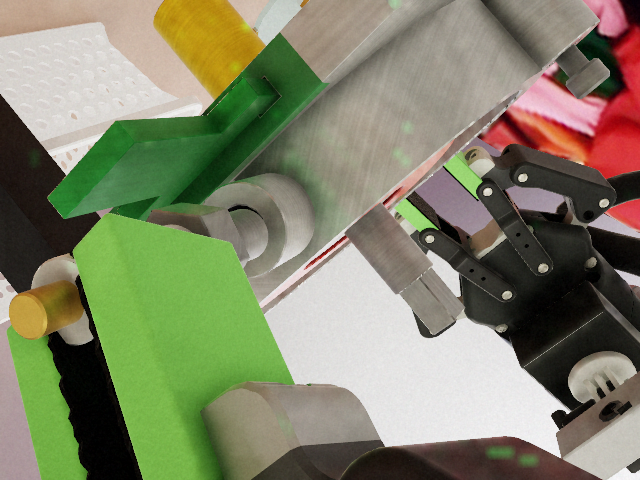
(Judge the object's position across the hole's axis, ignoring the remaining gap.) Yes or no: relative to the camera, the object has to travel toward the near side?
No

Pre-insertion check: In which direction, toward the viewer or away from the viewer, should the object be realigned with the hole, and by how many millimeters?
Away from the viewer, 3.5 mm

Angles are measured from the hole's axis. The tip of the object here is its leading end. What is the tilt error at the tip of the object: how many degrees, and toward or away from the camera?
2.6° toward the camera

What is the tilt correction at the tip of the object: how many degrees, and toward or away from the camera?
2.6° away from the camera
